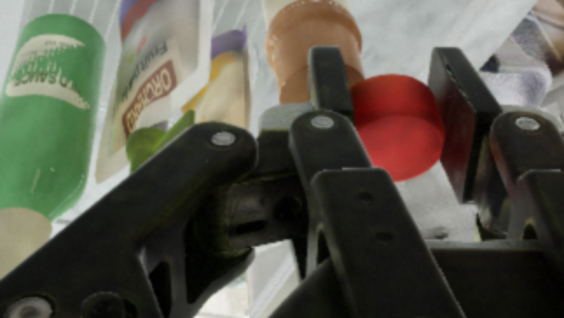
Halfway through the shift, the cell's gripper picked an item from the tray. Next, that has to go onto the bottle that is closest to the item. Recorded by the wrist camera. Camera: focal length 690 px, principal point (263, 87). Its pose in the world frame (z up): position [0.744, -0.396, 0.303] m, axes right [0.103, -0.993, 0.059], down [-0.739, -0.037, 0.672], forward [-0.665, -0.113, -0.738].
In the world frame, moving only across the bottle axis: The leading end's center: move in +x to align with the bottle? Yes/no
no
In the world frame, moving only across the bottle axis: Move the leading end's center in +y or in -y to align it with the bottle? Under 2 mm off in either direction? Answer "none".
+y
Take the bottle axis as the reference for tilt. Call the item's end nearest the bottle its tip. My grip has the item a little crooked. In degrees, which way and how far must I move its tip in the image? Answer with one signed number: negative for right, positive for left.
4°
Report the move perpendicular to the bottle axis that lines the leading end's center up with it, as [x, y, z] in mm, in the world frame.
[-3.1, 13.7, 0.0]
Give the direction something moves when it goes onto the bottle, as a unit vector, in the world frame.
[0.00, 0.00, -1.00]
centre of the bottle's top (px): (323, 96)
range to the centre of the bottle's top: 17.5 cm
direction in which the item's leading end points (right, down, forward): [0.01, -0.68, 0.73]
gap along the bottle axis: 8 mm
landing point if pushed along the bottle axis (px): (378, 89)
